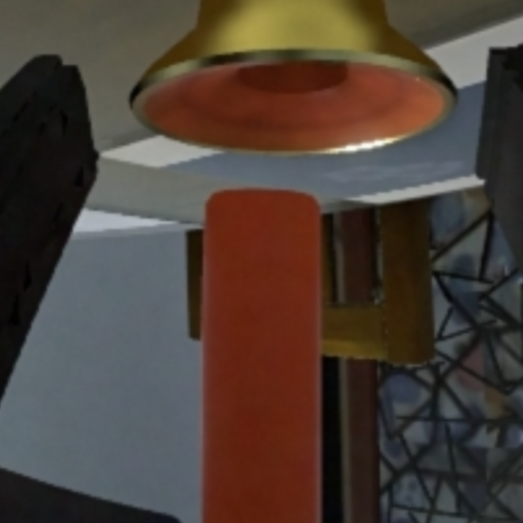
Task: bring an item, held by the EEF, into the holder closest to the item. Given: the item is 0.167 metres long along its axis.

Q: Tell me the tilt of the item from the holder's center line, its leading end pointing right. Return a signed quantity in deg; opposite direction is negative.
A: 2
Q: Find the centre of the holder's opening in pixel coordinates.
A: (293,119)
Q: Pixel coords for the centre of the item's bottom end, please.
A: (263,197)
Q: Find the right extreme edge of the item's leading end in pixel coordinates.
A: (320,198)
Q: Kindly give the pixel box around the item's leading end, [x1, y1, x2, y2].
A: [205, 187, 320, 206]
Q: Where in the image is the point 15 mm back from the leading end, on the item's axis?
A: (261,346)
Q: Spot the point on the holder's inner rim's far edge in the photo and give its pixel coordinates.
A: (291,152)
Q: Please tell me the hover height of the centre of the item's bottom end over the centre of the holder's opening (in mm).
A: 9
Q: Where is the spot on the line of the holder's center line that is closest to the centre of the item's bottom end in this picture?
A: (295,199)
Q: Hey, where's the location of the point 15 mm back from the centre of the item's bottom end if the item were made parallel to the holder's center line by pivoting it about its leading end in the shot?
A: (265,346)
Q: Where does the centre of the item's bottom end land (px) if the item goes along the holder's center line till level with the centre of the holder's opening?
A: (262,115)
